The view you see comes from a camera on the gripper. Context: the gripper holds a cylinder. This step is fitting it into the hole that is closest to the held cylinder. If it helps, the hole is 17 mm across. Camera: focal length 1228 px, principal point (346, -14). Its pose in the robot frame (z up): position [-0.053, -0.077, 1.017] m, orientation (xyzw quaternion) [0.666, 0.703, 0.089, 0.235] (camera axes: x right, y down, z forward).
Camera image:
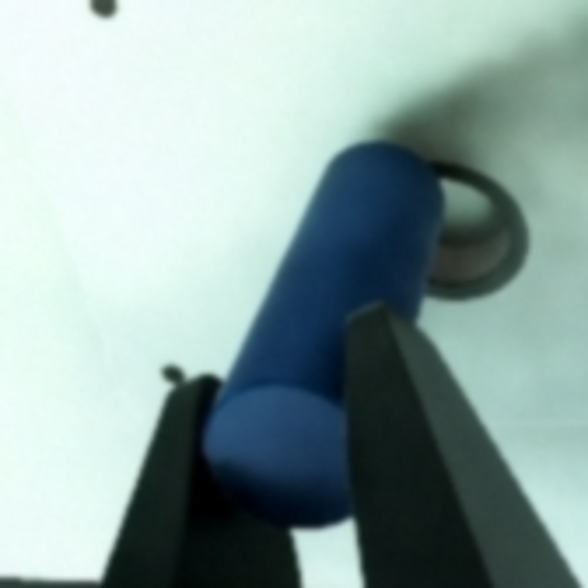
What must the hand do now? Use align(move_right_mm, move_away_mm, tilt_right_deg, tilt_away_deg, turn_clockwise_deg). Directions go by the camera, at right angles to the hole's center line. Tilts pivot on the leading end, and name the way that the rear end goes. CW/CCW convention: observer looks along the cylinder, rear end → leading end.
align(8.8, 6.5, 1, 8, 0)
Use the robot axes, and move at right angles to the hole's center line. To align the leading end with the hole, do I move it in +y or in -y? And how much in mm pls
7 mm +y
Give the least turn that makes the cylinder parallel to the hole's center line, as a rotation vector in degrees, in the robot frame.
[1, 8, 0]
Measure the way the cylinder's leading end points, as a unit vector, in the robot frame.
[0.14, -0.01, -0.99]
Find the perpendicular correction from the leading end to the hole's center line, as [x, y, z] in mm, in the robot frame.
[8.0, 7.4, 0.0]
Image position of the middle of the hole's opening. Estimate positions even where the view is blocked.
(443, 233)
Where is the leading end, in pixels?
(381, 197)
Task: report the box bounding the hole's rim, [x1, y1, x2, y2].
[378, 178, 508, 285]
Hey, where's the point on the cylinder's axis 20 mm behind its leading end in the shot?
(351, 282)
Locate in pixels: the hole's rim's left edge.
(379, 215)
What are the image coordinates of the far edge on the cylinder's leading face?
(367, 251)
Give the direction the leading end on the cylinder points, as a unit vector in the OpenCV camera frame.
[0.19, -0.31, 0.93]
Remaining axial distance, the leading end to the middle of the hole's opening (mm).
5 mm
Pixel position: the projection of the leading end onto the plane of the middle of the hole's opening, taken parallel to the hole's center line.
(388, 176)
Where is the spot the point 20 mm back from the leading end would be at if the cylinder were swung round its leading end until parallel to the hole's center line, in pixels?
(348, 303)
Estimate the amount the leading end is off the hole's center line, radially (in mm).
11
